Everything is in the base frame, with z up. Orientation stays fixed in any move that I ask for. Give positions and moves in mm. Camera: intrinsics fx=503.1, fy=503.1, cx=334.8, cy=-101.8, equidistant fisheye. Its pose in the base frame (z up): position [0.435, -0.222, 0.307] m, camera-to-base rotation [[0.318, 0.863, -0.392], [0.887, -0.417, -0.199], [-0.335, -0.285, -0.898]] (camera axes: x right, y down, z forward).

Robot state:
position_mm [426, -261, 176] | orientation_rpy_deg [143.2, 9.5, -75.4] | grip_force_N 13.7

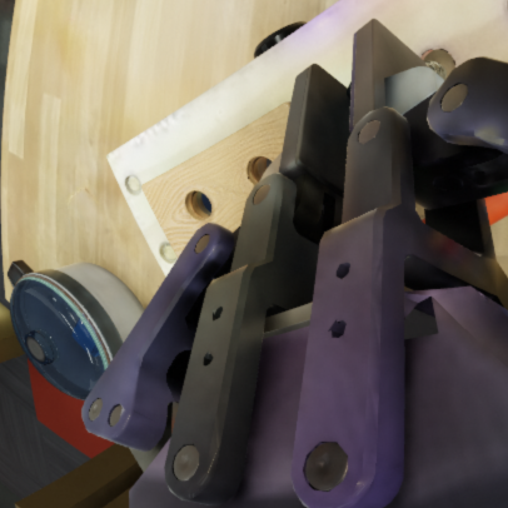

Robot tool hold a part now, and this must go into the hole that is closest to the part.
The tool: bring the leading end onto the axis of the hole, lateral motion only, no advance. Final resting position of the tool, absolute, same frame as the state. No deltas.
[424, -261, 176]

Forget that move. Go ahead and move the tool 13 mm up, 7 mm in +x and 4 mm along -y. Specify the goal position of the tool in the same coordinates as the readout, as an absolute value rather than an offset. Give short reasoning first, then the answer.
Now at [426, -261, 176]
Move by [7, -4, 13]
x: 426 + 7 = 433
y: -261 - 4 = -265
z: 176 + 13 = 189
So: [433, -265, 189]
